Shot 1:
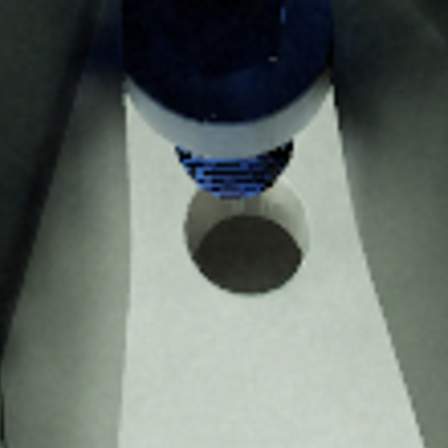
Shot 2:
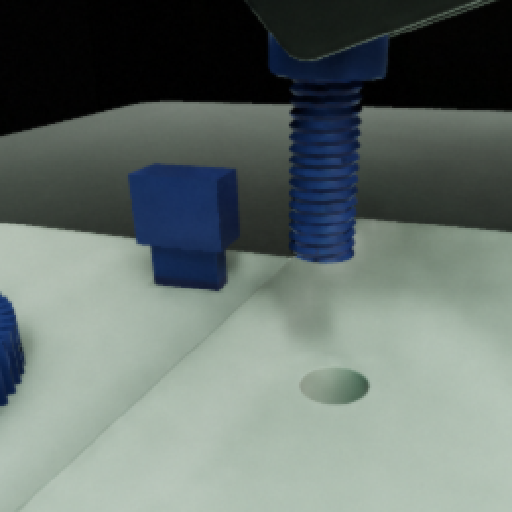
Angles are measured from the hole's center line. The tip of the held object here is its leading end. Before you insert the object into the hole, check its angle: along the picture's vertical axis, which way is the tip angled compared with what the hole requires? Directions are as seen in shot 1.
Up
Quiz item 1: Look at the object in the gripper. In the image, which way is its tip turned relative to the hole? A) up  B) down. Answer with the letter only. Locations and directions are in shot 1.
A
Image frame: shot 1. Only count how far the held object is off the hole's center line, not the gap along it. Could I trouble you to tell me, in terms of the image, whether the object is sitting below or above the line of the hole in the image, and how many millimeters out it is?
Above, 1.7 mm
